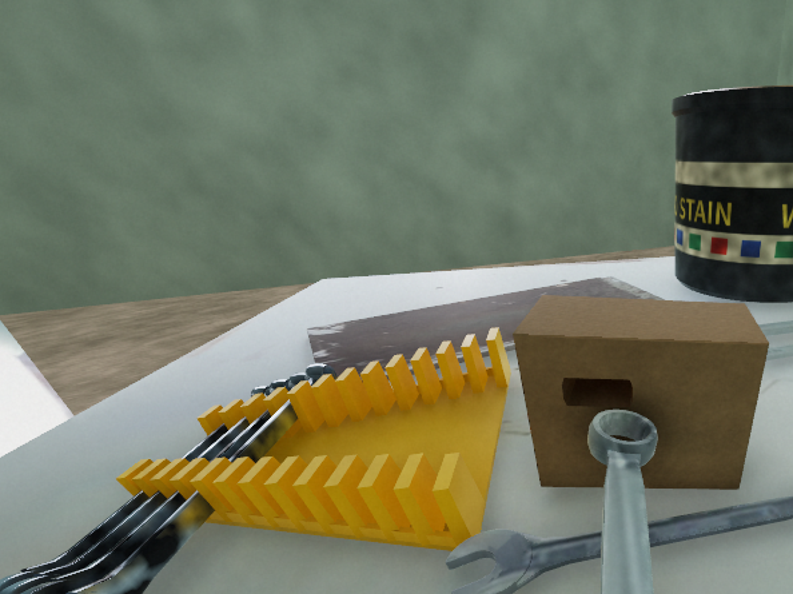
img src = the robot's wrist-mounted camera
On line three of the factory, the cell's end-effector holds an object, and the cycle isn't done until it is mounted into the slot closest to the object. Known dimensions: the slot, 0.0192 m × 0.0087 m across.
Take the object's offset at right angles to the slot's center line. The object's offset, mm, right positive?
7.9 mm
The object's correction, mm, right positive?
-7.9 mm
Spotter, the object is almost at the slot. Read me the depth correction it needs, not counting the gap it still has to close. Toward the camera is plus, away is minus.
+5.5 mm
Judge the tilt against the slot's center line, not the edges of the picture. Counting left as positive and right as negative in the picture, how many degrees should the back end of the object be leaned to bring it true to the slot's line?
4°
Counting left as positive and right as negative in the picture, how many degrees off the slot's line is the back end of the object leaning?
-4°
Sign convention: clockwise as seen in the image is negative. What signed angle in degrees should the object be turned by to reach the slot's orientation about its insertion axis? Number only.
11
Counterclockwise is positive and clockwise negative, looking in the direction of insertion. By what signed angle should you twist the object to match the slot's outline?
+11°
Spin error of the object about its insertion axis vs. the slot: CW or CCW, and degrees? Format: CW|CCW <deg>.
CW 11
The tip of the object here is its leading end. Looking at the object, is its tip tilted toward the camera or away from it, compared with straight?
away
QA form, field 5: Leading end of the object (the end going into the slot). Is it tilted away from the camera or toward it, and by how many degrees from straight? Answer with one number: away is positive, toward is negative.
2°
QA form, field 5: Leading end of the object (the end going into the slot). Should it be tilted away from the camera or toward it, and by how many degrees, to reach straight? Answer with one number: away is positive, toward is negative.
-2°
